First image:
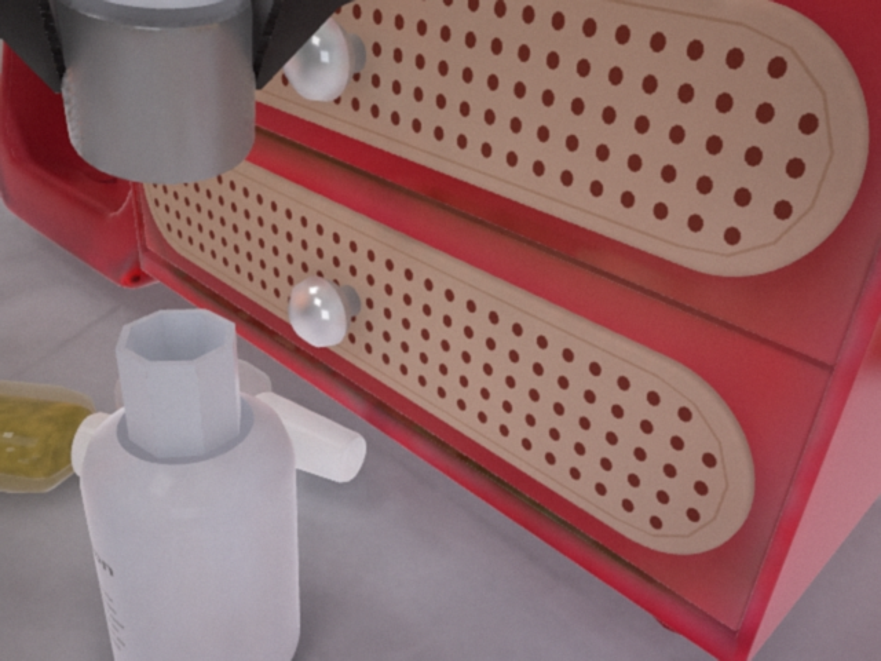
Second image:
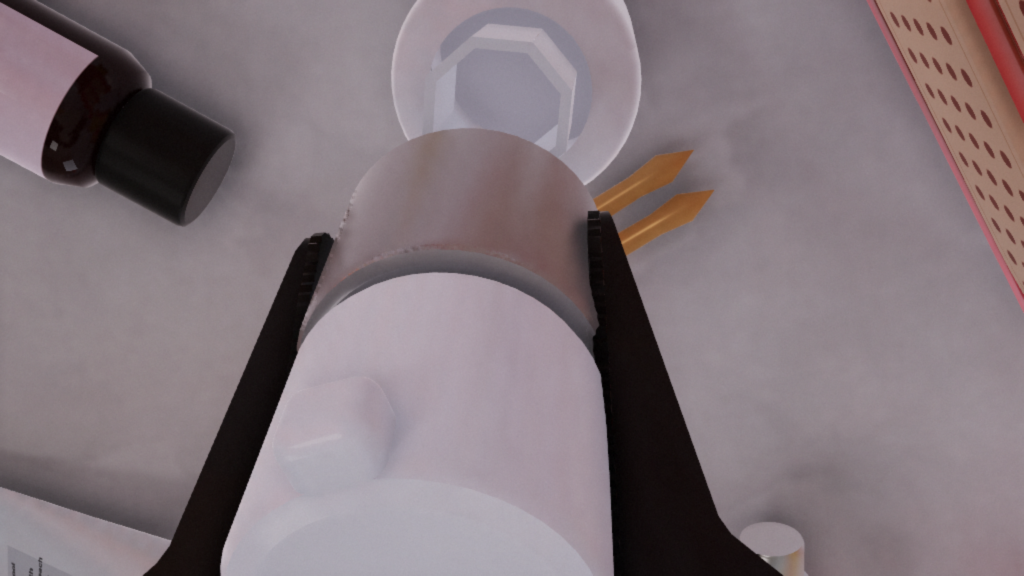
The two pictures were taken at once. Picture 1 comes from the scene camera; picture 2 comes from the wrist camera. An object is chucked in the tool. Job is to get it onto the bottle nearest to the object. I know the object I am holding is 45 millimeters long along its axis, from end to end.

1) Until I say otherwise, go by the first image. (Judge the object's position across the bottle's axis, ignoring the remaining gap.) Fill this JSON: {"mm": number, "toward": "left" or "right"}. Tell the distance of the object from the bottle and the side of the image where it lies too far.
{"mm": 1.3, "toward": "right"}

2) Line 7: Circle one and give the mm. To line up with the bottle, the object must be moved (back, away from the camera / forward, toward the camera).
Back, away from the camera, 6.3 mm

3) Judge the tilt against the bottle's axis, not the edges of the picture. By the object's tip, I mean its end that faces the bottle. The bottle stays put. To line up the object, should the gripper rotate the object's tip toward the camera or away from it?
Rotate the tip 13.6° toward the camera.

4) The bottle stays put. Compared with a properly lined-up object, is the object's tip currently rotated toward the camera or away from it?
The tip is rotated 13.6° away from the camera.

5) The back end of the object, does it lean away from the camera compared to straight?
No
